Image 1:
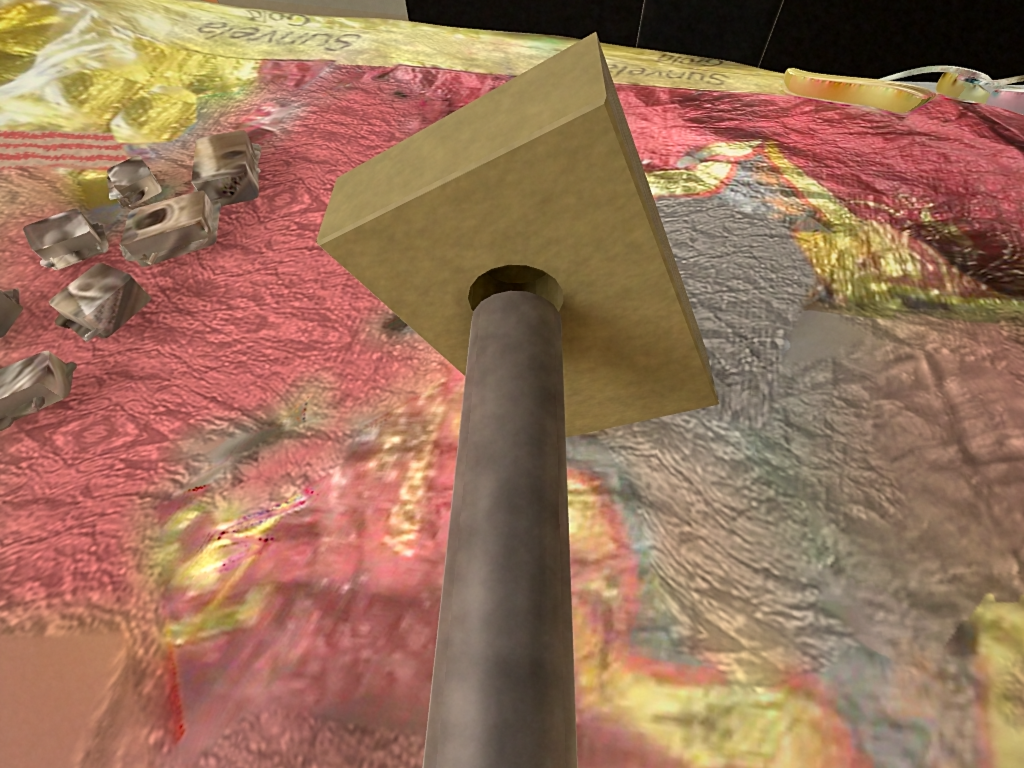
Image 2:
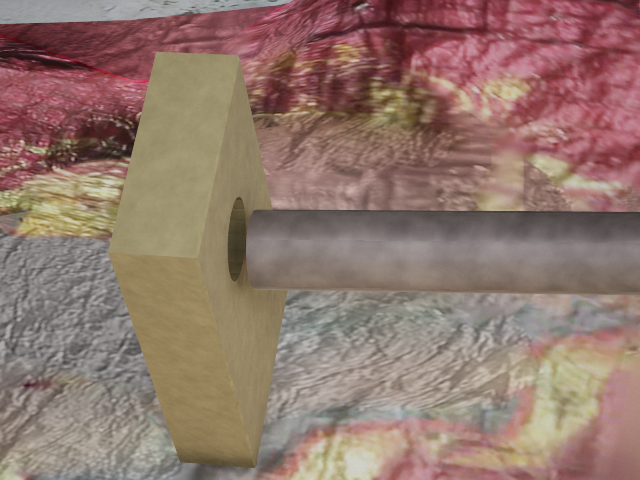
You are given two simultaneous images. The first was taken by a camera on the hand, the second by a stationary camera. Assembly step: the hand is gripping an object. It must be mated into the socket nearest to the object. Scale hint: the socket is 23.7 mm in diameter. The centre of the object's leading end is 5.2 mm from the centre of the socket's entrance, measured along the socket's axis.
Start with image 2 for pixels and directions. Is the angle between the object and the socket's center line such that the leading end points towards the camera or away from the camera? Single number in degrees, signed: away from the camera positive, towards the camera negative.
2.5
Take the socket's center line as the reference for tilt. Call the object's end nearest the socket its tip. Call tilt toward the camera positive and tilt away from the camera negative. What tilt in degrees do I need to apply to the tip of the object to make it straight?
+2.5°
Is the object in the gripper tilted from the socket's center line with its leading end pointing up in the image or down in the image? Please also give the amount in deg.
down, 2.7 deg
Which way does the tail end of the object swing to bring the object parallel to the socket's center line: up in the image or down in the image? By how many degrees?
down, 2.7 deg
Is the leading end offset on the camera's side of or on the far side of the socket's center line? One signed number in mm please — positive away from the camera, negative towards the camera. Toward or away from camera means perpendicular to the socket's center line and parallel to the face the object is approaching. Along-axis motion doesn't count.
1.7
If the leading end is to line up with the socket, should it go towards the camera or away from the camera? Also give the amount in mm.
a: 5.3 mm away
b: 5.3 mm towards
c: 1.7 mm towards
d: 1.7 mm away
c
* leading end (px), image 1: (516, 324)
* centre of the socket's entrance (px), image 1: (515, 299)
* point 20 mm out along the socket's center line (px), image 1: (514, 366)
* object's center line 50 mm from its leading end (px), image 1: (509, 520)
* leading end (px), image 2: (255, 249)
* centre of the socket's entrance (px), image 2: (236, 239)
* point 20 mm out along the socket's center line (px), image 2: (307, 243)
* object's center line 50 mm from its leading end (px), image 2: (433, 251)
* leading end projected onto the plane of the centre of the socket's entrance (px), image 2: (237, 248)
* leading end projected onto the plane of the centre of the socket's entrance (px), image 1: (516, 308)
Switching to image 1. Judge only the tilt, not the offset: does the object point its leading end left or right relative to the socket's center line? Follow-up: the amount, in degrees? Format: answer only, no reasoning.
right, 1.0 deg
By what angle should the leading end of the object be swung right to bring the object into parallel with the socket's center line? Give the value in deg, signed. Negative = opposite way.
-1.0
